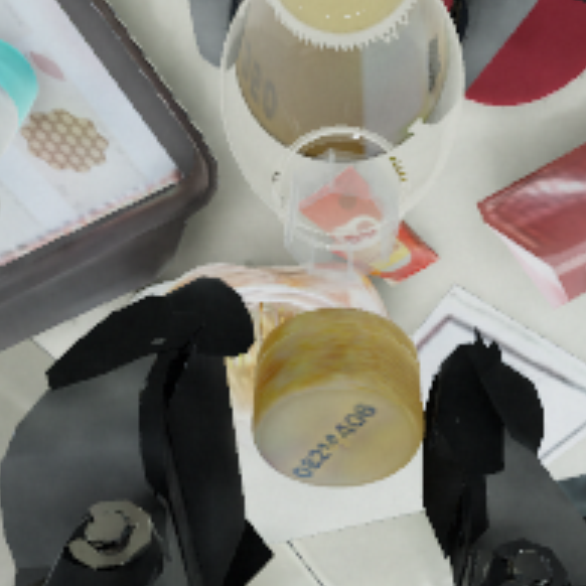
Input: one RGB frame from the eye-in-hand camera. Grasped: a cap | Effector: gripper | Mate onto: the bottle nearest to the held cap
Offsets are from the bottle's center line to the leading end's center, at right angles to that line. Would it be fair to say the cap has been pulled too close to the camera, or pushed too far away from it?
pushed

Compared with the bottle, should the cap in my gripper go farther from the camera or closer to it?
It should go closer to the camera.

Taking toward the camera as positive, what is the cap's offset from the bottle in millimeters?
-4.4 mm
